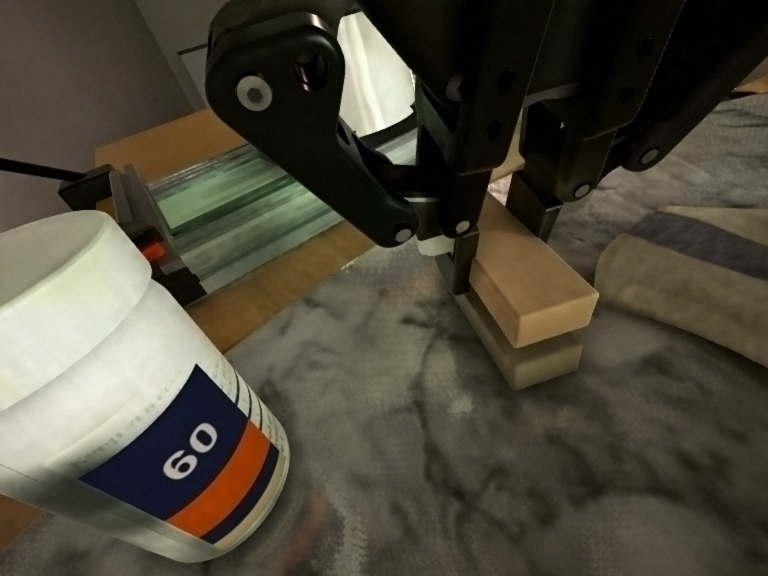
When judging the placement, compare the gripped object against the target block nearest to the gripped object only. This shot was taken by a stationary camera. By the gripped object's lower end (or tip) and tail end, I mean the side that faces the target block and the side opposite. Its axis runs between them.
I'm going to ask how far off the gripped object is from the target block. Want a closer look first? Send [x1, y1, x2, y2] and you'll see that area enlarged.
[380, 140, 680, 440]
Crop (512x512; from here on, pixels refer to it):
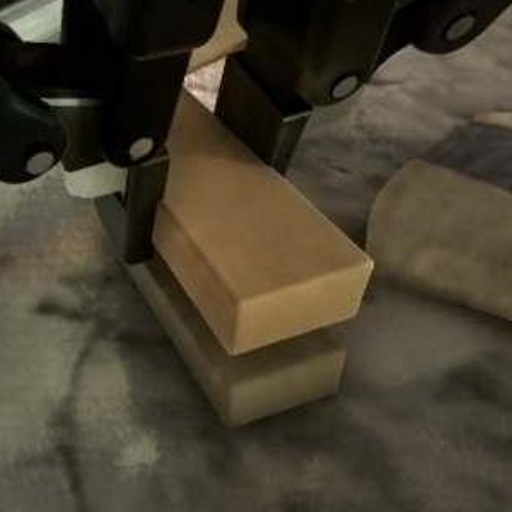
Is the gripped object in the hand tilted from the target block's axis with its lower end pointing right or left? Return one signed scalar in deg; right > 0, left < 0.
-3.2
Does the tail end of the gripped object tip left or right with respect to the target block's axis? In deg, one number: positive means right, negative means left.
3.2
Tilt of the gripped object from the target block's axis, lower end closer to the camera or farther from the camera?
farther
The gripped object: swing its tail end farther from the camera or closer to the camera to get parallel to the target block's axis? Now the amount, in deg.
2.2° farther
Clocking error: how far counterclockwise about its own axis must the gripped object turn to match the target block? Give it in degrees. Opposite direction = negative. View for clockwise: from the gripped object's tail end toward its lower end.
-0.3
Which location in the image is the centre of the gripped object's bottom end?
(194, 215)
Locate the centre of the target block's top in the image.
(196, 253)
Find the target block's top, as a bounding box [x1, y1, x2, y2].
[94, 163, 350, 390]
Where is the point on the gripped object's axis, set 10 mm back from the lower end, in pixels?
(196, 180)
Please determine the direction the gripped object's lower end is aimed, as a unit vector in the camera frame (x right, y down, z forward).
[0.17, 0.71, 0.68]
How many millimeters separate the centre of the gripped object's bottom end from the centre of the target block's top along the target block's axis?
12.2 mm
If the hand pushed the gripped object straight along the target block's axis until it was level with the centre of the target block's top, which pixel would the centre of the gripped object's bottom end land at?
(195, 255)
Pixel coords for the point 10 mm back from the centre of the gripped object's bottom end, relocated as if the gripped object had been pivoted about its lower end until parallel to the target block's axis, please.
(193, 179)
